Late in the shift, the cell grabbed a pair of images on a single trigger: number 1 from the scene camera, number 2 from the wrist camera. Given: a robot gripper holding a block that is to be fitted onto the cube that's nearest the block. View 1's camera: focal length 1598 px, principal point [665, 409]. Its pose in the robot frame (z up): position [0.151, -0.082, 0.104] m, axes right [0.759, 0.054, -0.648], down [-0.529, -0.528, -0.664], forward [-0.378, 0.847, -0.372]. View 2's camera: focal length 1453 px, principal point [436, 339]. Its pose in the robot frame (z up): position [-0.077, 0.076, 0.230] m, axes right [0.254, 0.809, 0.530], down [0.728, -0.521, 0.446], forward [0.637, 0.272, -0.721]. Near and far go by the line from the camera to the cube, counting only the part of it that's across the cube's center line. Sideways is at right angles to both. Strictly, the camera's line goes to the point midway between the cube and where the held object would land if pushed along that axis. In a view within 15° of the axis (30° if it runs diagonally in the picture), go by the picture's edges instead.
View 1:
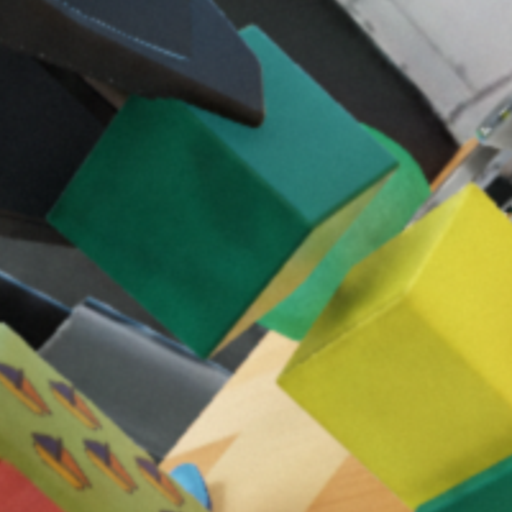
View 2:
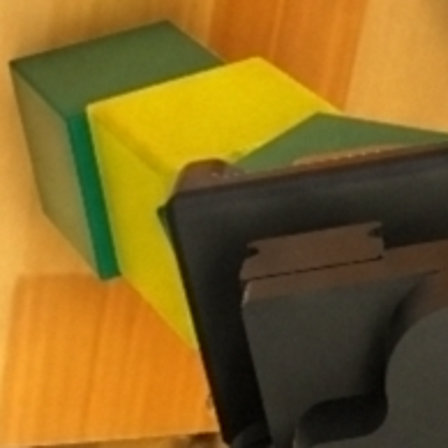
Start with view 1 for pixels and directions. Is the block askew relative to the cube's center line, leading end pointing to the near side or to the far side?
Near side

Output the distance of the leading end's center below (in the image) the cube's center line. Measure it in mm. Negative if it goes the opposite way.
+4.8

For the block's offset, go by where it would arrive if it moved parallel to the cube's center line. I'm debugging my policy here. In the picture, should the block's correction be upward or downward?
Upward

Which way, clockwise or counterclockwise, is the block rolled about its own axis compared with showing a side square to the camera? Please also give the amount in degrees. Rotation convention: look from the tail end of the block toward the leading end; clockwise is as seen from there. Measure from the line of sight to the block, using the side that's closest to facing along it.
34.7 degrees clockwise

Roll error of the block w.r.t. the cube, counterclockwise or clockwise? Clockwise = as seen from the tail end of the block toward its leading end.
Counterclockwise

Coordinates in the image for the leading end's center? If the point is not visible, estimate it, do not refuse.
[305, 261]

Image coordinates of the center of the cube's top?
[373, 279]

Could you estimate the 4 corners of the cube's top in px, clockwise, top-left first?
[349, 265], [473, 176], [401, 295], [270, 384]

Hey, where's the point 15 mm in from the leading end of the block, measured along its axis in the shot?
[226, 187]

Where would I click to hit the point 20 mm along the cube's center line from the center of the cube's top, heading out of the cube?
[271, 180]

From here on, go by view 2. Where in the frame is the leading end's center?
[273, 249]

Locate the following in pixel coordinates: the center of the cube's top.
[271, 235]

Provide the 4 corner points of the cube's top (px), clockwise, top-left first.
[161, 173], [351, 114], [368, 289], [193, 353]

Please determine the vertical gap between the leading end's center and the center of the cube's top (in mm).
8.8

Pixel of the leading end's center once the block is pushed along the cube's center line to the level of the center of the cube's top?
[246, 224]

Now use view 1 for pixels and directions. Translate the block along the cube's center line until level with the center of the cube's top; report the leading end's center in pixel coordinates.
[350, 303]
